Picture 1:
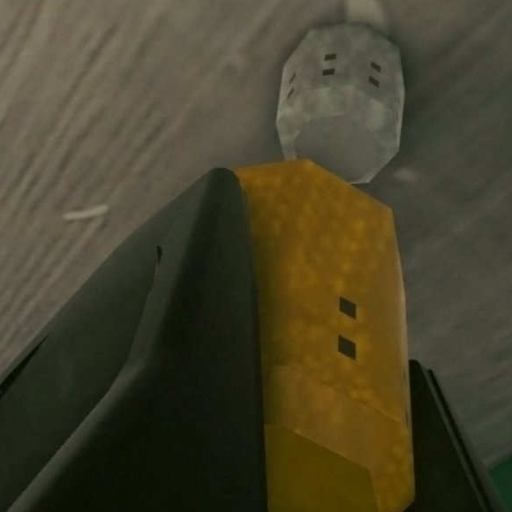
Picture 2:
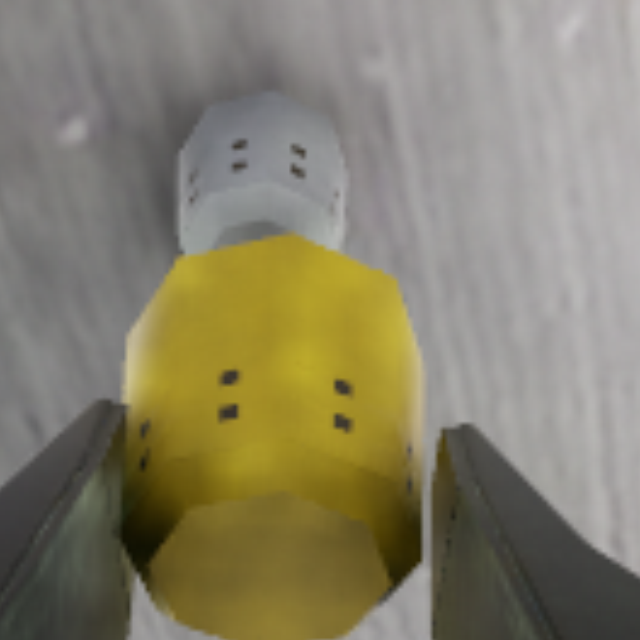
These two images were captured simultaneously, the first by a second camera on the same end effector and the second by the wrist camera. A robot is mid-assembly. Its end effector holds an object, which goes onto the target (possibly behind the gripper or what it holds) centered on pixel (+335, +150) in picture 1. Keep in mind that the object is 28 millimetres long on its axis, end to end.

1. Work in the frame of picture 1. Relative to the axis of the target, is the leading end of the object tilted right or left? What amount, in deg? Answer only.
left, 3 degrees

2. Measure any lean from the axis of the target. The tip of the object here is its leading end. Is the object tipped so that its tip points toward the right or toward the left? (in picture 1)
Its tip points toward the left.

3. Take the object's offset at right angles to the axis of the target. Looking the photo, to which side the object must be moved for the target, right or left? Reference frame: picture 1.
Right

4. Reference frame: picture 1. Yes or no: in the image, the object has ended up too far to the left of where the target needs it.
Yes

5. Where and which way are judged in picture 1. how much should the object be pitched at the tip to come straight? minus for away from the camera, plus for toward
+3°

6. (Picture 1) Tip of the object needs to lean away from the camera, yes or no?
No

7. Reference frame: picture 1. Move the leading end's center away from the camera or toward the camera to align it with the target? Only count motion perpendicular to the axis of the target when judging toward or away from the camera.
toward

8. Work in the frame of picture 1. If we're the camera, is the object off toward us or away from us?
away from us
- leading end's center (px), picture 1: (281, 258)
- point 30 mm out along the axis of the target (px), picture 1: (313, 325)
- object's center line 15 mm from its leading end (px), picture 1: (269, 366)
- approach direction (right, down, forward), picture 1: [0.19, -0.57, 0.80]
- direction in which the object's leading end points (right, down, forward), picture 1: [0.13, -0.54, 0.83]
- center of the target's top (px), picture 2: (259, 265)
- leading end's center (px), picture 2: (276, 348)
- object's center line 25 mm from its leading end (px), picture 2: (270, 548)
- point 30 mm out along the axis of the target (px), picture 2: (252, 452)
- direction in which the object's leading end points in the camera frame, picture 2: [-0.03, -0.63, 0.77]
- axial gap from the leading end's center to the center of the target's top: 20 mm
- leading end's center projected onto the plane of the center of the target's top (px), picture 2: (278, 231)
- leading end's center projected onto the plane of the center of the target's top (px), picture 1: (301, 156)

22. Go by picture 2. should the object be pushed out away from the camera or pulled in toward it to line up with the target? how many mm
pushed out away from the camera, 4 mm

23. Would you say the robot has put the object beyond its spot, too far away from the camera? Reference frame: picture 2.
No

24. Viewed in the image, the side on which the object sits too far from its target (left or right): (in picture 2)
Right

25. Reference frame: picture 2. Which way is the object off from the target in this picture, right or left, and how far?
Right, 2 mm
